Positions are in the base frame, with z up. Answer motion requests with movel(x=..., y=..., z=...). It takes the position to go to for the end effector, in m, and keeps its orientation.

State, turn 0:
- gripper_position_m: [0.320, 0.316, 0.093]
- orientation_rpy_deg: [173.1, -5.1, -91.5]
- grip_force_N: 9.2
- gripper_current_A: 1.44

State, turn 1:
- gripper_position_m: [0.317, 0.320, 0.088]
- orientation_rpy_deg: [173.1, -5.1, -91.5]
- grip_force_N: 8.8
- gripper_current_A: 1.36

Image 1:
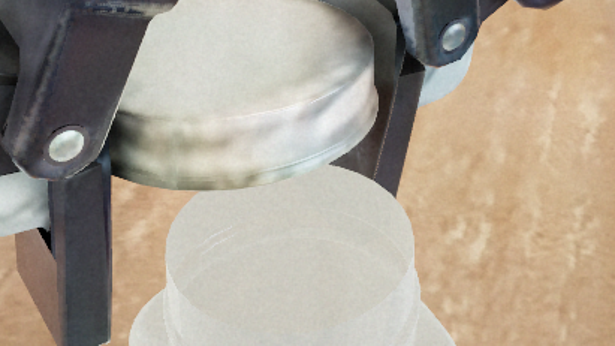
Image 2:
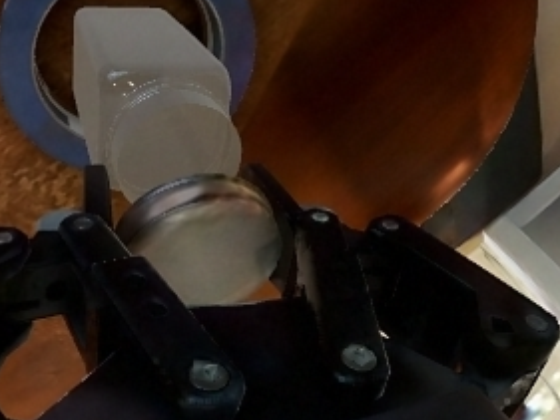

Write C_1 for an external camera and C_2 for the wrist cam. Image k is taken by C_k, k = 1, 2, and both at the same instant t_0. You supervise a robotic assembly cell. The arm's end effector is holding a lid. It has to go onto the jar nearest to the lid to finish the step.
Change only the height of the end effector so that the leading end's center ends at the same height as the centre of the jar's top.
movel(x=0.317, y=0.320, z=0.074)

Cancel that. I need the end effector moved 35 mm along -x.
movel(x=0.282, y=0.320, z=0.088)

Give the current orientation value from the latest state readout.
[173.1, -5.1, -91.5]

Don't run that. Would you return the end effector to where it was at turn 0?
movel(x=0.320, y=0.316, z=0.093)
